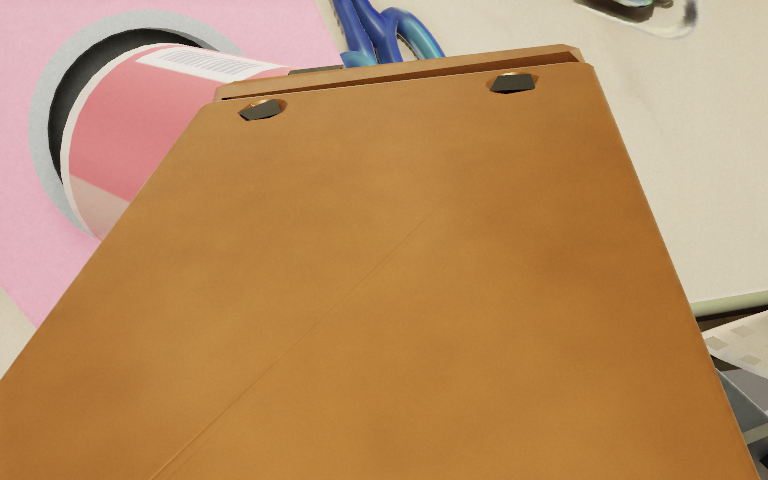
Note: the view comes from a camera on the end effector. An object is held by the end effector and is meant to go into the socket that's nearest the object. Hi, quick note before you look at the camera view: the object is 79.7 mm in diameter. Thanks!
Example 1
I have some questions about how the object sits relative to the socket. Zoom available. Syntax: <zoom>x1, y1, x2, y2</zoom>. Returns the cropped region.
<zoom>0, 0, 400, 400</zoom>
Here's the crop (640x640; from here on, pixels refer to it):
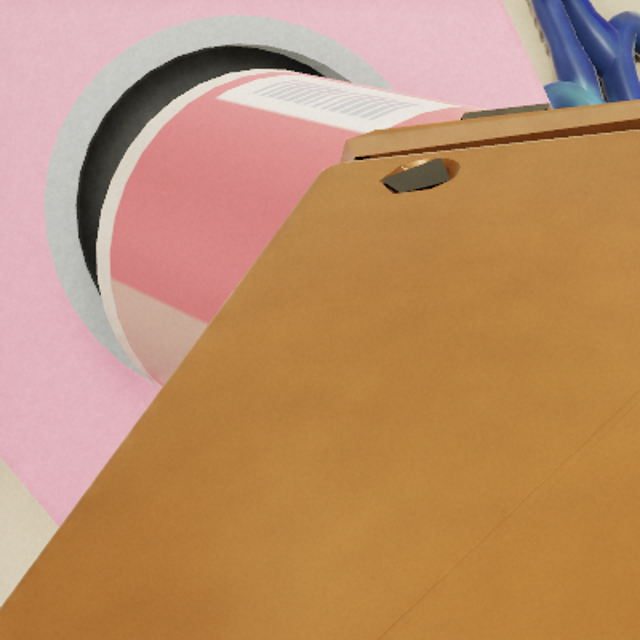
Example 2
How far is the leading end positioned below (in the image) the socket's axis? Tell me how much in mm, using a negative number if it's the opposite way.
5.8
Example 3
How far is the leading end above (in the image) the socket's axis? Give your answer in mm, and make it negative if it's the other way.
-5.8
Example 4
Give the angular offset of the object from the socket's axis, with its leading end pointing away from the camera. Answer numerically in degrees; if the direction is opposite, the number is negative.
-18
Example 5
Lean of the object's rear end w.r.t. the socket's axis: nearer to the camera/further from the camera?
Further
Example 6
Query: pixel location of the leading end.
(269, 247)
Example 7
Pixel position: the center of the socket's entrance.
(259, 217)
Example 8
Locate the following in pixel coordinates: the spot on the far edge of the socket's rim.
(406, 274)
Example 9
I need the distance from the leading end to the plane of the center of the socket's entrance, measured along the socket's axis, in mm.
17.1 mm
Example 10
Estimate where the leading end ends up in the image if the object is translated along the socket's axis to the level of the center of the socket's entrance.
(250, 240)
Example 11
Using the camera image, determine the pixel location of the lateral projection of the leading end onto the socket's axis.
(278, 224)
